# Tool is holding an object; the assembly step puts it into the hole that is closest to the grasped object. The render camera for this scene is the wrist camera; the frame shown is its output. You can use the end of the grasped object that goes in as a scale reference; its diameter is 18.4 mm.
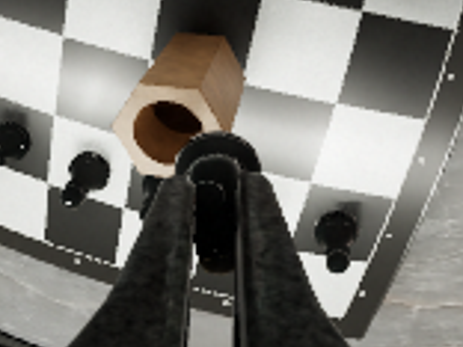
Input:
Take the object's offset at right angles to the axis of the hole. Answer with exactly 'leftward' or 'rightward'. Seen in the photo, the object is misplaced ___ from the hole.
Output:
rightward
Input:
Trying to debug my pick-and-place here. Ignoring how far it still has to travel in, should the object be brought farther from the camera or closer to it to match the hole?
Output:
Farther
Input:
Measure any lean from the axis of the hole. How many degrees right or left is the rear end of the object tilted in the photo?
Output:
7.4° right.
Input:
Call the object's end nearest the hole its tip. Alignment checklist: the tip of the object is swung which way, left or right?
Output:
left
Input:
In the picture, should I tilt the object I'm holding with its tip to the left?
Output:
No
